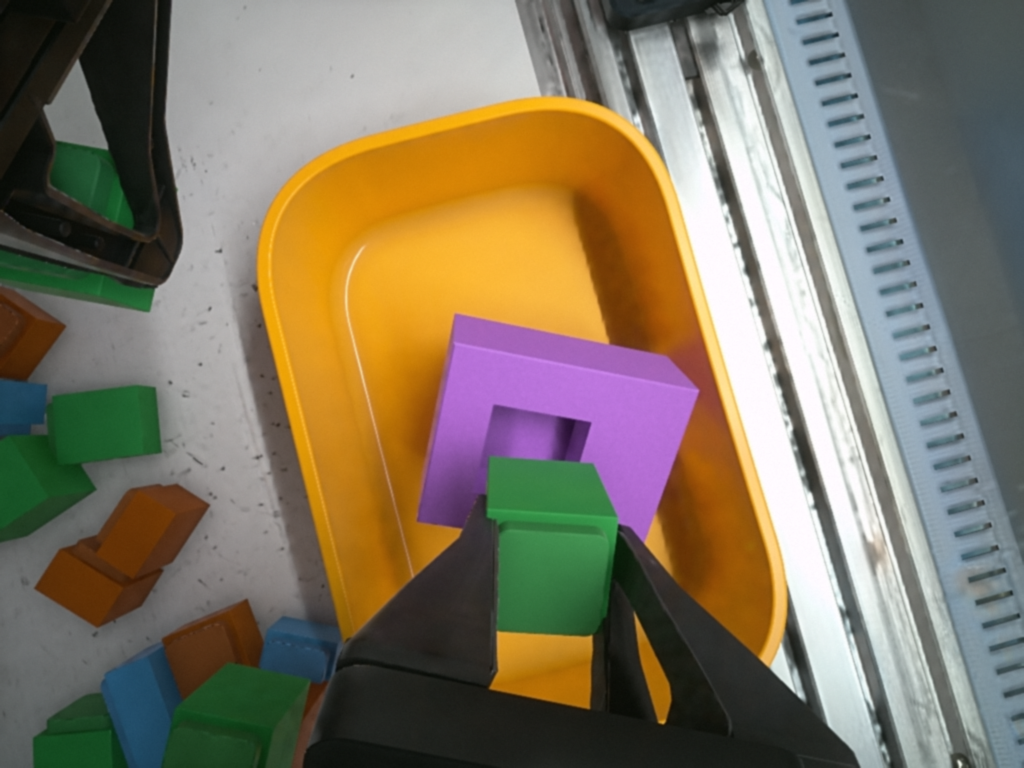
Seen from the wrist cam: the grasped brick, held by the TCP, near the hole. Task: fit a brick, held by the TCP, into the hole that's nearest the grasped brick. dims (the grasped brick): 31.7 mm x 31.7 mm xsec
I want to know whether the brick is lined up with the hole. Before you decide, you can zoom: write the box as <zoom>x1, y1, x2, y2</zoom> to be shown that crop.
<zoom>330, 310, 680, 660</zoom>
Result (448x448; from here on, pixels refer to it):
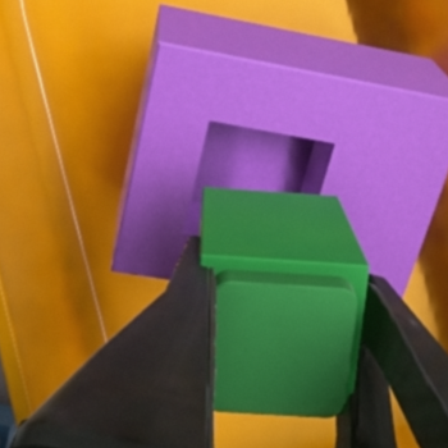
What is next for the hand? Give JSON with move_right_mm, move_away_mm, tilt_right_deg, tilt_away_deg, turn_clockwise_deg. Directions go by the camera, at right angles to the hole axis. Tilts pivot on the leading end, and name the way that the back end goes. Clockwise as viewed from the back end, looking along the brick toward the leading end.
{"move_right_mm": 1.6, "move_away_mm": -2.8, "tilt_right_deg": 1, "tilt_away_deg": 9, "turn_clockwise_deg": 8}
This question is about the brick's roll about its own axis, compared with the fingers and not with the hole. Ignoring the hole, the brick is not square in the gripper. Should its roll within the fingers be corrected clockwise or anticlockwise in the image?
Clockwise
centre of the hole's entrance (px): (257, 189)
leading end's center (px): (264, 254)
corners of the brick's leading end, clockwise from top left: (202, 186), (338, 195), (323, 319), (193, 311)
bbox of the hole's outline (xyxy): [182, 120, 335, 252]
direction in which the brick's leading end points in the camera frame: [-0.03, -0.22, 0.98]
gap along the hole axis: 27 mm
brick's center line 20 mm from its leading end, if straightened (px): (275, 306)
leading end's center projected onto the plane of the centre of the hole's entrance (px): (253, 199)
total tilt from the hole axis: 9°
